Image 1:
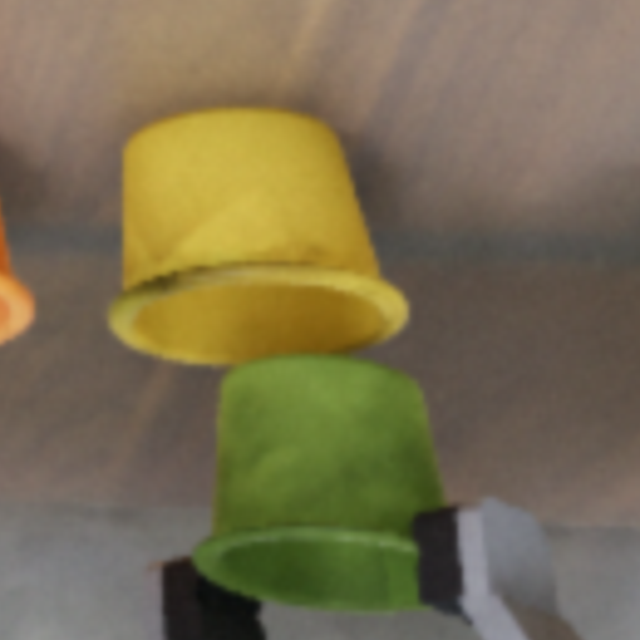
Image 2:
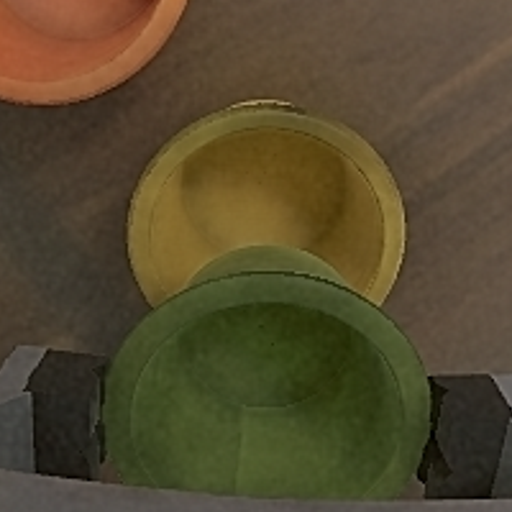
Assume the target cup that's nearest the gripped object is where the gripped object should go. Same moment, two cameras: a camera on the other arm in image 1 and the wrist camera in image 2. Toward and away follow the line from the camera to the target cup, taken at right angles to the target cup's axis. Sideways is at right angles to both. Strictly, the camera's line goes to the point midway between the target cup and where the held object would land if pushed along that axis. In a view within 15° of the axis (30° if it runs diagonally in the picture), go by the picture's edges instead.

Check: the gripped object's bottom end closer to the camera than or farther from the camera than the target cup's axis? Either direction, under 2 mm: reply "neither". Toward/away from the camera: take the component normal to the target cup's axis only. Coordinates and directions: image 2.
Farther

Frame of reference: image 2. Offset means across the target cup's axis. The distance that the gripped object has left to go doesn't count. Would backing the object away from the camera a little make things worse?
Yes
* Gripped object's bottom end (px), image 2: (266, 332)

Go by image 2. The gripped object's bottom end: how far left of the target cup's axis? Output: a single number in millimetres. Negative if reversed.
0.6
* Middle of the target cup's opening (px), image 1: (255, 324)
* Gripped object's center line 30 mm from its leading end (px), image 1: (331, 535)
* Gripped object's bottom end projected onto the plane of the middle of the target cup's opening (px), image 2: (266, 310)
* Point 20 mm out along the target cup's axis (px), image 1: (270, 423)
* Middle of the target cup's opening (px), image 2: (266, 244)
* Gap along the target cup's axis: 9.3 mm

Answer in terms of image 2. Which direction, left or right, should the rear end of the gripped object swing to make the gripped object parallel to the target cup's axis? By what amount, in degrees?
Right, 1°
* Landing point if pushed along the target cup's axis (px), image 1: (311, 339)
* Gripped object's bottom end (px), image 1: (319, 385)
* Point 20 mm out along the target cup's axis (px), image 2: (268, 287)
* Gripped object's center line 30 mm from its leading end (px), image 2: (267, 406)

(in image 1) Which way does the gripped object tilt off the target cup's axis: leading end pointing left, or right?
Right

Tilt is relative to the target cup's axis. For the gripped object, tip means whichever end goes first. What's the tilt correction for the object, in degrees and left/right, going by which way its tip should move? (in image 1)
4° left
